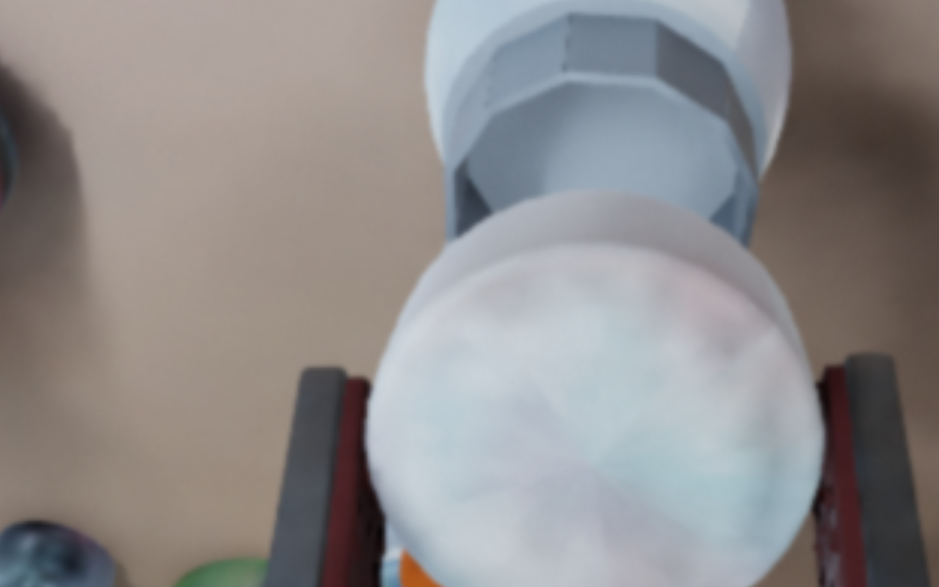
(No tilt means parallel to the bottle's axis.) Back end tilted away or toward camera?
toward

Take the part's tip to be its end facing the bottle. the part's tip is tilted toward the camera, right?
no

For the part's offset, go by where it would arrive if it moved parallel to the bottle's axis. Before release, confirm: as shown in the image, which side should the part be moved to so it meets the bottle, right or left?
Left

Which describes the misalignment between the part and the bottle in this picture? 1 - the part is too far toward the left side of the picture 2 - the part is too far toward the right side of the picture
2

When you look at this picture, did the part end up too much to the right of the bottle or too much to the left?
right

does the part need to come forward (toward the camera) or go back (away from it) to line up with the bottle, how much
forward, 3 mm

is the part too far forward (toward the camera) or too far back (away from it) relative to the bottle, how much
too far back, 3 mm

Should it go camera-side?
Yes.
